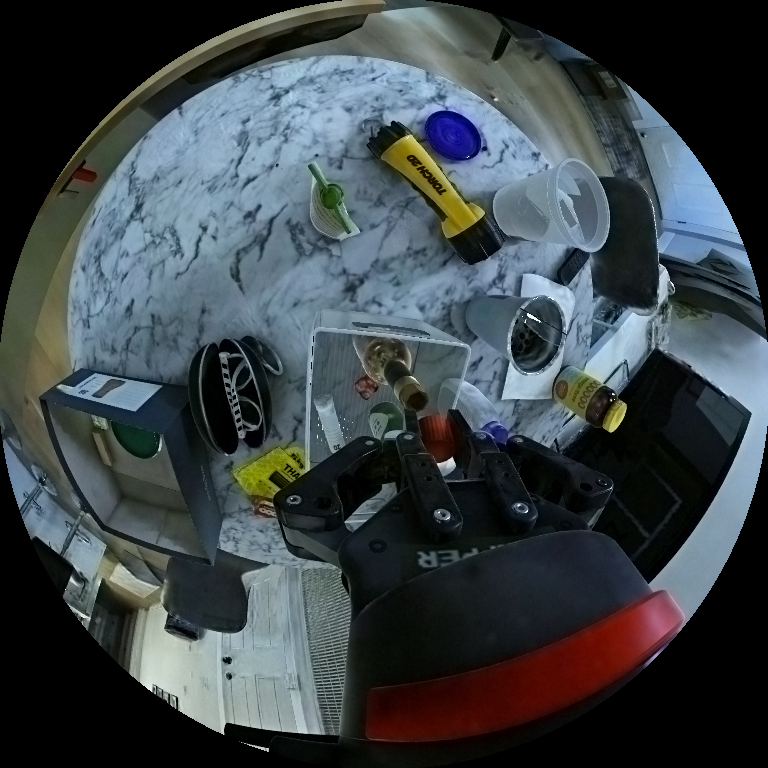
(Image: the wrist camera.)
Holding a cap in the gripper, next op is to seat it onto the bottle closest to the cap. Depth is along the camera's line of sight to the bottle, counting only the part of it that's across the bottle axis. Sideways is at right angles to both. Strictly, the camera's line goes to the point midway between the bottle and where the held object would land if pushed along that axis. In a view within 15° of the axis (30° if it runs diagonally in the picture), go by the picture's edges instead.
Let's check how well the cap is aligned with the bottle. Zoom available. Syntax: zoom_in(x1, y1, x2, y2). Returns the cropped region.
zoom_in(380, 380, 480, 480)
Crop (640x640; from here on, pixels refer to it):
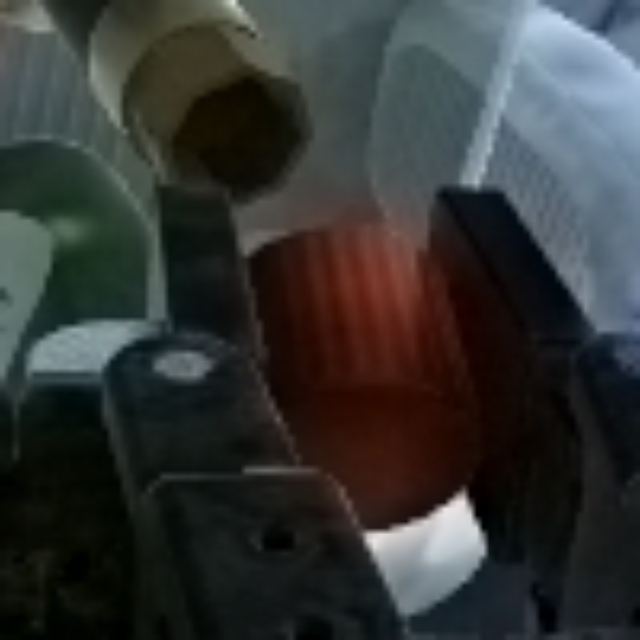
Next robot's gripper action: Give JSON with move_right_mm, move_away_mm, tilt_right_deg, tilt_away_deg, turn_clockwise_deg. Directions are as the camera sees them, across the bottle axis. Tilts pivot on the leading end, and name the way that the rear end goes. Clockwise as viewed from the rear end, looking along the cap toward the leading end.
{"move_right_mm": 1.6, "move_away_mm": 0.1, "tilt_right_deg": 17, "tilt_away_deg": -3, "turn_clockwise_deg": 0}
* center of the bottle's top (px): x=235, y=141
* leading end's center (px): x=330, y=306
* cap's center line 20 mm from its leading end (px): x=358, y=468
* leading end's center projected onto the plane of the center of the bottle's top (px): x=223, y=148
